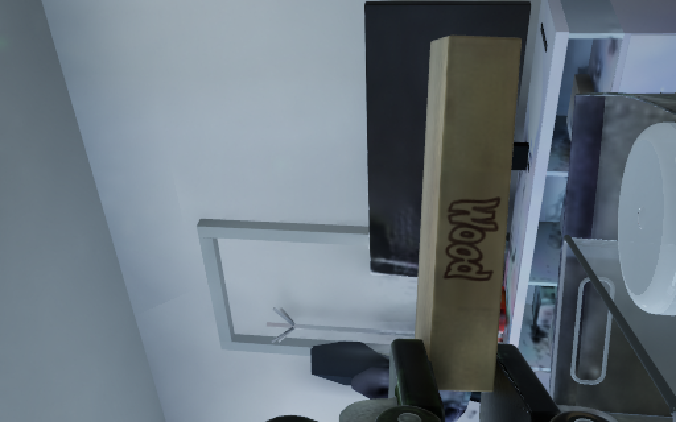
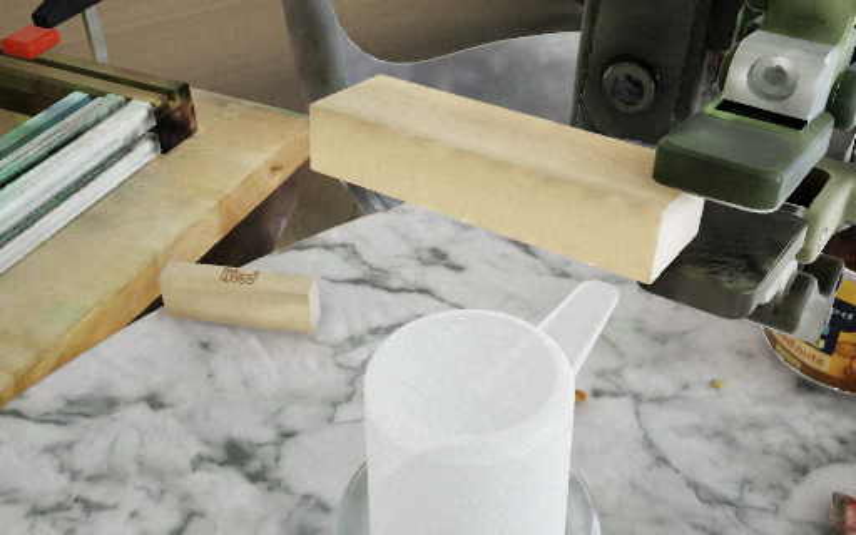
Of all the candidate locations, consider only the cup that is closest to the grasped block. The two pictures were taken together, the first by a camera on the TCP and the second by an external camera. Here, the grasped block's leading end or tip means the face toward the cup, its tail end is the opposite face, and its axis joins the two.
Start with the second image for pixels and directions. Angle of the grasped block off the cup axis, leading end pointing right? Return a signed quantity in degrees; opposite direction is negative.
-3.9
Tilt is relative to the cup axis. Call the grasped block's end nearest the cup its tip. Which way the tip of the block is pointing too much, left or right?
It points too much to the left.
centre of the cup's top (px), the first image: x=638, y=217
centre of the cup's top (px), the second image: x=468, y=370
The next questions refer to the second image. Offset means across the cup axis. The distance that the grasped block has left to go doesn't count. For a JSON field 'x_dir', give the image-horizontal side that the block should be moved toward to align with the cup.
left
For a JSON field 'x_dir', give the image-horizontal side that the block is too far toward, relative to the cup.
right
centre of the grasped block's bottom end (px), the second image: x=496, y=200
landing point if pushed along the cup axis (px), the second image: x=492, y=330
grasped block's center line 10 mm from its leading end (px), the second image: x=500, y=154
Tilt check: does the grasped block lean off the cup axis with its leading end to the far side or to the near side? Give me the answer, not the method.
near side
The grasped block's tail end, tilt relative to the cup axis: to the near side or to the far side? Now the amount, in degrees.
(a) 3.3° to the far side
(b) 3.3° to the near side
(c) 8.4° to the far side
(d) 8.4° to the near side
c
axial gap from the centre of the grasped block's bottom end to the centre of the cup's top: 34.4 mm
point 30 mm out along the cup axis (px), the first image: x=507, y=211
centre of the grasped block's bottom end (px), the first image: x=493, y=212
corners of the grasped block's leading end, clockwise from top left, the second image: x=309, y=169, x=378, y=135, x=697, y=234, x=649, y=286
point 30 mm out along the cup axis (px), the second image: x=469, y=256
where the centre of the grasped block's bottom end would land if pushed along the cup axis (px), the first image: x=656, y=219
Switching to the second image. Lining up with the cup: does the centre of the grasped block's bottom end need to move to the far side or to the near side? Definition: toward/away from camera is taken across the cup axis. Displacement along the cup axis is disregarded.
near side
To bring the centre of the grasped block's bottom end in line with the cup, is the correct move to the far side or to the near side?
near side
